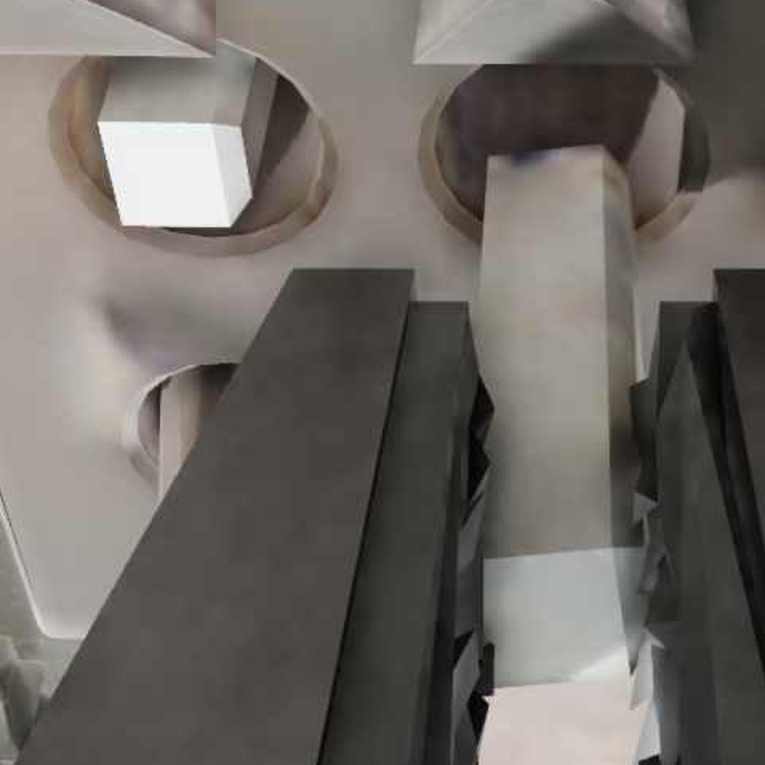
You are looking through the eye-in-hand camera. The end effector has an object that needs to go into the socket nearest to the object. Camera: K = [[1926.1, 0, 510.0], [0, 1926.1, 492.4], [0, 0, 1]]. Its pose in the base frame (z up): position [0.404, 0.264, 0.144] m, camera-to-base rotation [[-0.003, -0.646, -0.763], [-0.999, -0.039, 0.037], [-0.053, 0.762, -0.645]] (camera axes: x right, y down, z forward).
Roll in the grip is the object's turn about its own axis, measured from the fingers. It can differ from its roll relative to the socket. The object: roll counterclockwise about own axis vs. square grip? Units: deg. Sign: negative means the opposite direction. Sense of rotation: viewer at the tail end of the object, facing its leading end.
+7
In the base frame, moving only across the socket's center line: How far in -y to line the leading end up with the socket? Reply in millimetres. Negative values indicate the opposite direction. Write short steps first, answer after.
Move right ≈ -0.2 mm, along [-0.02, -1.00, 0.00]
Move away from the camera ≈ -0.5 mm, along [-1.00, 0.02, 0.00]
y: -0.2 × -1.0 + -0.5 × 0.02 = 0.2 mm
Final answer: -0.2
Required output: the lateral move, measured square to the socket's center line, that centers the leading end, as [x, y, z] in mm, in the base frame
[0.5, 0.1, 0.0]
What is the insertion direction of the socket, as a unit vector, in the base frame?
[0.00, 0.00, -1.00]
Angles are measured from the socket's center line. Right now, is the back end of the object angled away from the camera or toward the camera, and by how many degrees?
Toward the camera, 10 degrees
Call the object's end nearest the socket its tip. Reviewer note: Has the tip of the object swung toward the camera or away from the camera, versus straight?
The tip has swung 10° away from the camera.
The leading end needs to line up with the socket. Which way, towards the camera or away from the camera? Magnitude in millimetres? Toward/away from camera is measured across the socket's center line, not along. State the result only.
0.5 mm towards
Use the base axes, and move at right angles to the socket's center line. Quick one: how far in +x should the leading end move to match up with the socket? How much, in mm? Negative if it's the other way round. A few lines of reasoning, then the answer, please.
Move right ≈ -0.2 mm, along [-0.02, -1.00, 0.00]
Move away from the camera ≈ -0.5 mm, along [-1.00, 0.02, 0.00]
x: -0.2 × -0.02 + -0.5 × -1.0 = 0.5 mm
Final answer: +0.5
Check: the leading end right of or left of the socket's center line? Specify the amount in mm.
0.2 mm right
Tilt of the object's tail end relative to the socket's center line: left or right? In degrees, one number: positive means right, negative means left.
+1
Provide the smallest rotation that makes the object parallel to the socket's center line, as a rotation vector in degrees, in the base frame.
[-2, -10, 0]
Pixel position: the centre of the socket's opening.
x=563, y=160
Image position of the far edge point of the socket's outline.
x=558, y=258
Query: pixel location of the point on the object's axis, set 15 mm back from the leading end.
x=563, y=411
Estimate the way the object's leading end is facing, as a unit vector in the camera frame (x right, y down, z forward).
[0.02, -0.64, 0.77]
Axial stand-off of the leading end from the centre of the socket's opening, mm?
2.6 mm
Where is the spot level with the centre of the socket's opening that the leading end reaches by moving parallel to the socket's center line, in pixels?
x=566, y=169
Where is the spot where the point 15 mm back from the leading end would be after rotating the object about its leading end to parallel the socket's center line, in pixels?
x=551, y=460
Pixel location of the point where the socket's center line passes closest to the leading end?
x=561, y=198
